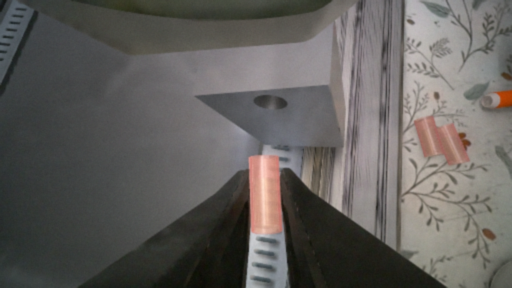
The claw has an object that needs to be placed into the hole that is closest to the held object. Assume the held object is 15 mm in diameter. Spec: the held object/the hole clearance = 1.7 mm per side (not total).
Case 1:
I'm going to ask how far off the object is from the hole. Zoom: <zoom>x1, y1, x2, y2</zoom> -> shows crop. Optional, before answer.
<zoom>140, 30, 390, 280</zoom>
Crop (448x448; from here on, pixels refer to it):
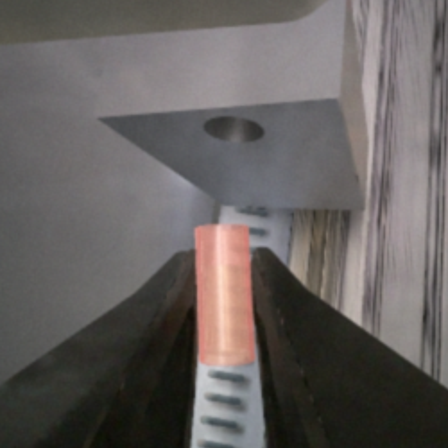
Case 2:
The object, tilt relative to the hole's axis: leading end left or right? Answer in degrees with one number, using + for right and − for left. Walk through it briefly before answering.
Leading end at (221, 227)
30 mm back along its center line: (226, 339)
If it were straight, that would be at (207, 339)
The difference has a component of 19.1 px right
At about 3.8 px/mm, that's 19.1 / 3.8 = 5.0 mm
Its tail end leans asin(5.0 / 30) = 10° that way, so its leading end points left
=> -10
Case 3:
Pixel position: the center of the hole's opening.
(233, 130)
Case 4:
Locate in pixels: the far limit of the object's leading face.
(220, 230)
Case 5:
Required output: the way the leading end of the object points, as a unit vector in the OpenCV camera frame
[-0.03, -0.98, 0.17]
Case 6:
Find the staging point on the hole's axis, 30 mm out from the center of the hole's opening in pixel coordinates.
(221, 228)
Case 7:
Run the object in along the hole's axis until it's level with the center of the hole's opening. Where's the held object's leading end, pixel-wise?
(234, 127)
